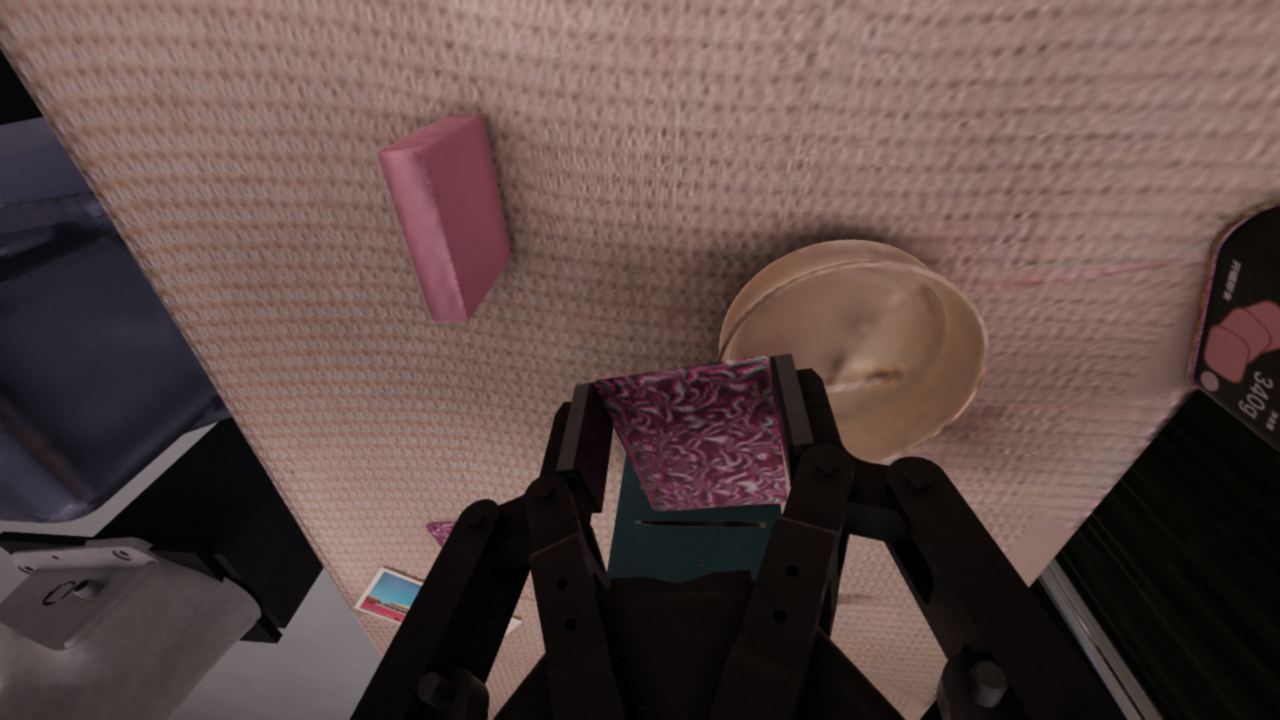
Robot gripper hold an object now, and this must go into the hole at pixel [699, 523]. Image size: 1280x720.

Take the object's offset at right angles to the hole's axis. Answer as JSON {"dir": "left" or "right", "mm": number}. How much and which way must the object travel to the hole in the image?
{"dir": "left", "mm": 9.2}
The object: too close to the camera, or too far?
Too close
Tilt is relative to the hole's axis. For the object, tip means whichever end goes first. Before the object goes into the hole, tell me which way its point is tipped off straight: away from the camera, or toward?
Away
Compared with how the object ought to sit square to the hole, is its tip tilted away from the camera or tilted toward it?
Away from the camera
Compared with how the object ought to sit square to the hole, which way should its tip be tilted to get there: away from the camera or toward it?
Toward it
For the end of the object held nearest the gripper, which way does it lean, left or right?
left
